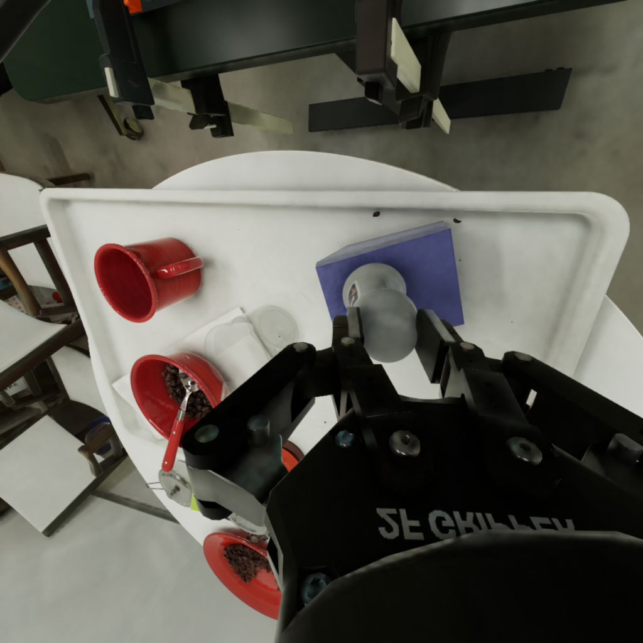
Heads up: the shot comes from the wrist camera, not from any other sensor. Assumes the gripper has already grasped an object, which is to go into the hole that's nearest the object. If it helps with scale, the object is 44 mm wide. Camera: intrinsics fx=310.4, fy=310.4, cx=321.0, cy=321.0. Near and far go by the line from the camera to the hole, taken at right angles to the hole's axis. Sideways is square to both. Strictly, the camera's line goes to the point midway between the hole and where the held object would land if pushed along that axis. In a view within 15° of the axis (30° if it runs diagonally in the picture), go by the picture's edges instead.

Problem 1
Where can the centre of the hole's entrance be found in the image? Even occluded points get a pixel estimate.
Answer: [375, 298]
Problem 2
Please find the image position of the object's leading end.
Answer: [373, 293]
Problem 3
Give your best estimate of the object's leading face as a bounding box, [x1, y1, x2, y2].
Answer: [342, 262, 405, 321]
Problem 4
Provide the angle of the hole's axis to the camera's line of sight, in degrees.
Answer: 19 deg
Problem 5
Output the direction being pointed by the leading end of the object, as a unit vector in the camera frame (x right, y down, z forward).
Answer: [0.04, -0.43, 0.90]
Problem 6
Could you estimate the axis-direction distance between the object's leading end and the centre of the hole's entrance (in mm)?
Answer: 11.1 mm
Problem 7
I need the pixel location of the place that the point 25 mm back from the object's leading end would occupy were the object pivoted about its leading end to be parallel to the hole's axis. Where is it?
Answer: [379, 304]
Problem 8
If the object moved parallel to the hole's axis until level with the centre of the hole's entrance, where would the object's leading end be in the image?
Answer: [371, 289]
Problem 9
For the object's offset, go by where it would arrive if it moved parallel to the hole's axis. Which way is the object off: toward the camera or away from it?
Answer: Toward the camera, 7.5 mm.
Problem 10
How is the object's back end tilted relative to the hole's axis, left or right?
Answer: Left
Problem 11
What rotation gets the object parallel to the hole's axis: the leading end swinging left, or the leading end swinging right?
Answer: Left
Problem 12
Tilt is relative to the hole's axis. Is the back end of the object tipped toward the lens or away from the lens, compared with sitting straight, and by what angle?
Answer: Away from the lens, 3°
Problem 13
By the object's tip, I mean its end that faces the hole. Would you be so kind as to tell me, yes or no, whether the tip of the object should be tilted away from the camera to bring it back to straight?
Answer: Yes
